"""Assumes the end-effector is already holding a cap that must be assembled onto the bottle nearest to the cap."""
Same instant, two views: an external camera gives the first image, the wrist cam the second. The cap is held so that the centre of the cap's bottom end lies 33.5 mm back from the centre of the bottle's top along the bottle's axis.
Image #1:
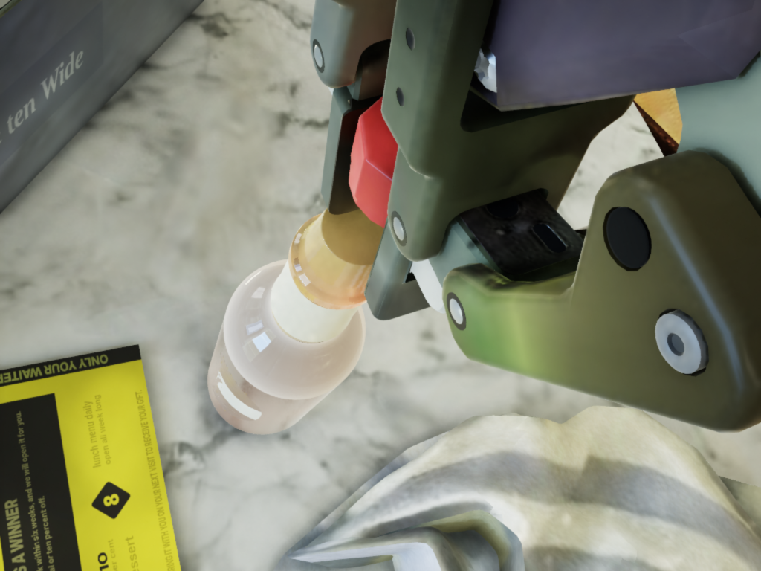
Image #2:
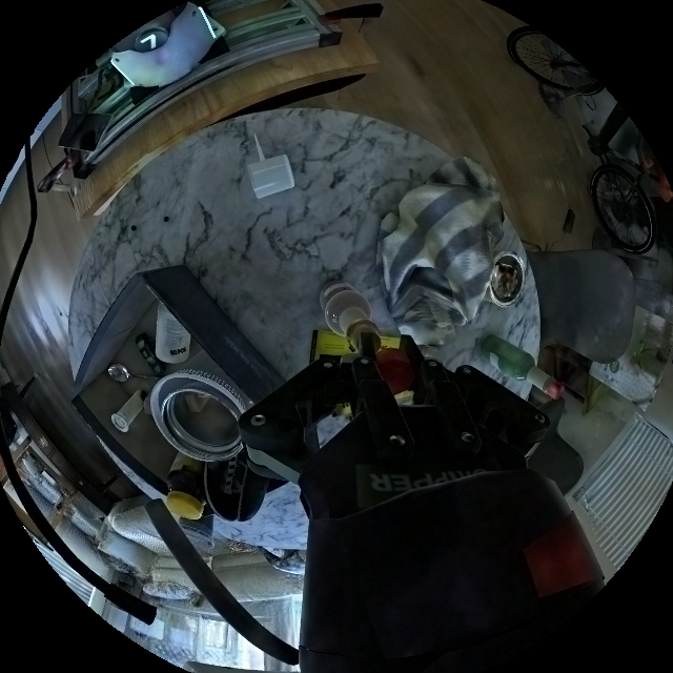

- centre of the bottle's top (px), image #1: [358, 229]
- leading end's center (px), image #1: [407, 183]
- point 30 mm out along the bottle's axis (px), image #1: [395, 171]
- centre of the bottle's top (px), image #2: [369, 344]
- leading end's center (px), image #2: [389, 365]
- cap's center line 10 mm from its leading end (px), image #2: [392, 373]
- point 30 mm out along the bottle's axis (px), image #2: [381, 362]
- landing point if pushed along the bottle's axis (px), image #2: [375, 344]
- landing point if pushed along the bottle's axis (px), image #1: [364, 247]
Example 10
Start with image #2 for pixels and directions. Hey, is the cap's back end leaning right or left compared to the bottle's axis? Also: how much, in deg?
left, 8°
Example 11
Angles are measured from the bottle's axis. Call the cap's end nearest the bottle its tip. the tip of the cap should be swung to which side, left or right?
left
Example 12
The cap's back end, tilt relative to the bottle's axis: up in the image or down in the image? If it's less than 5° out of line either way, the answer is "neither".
neither
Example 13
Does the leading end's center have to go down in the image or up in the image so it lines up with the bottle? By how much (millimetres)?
up, 0.4 mm
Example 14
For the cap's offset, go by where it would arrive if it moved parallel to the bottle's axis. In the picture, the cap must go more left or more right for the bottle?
More left
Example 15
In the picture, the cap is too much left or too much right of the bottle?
Too much right
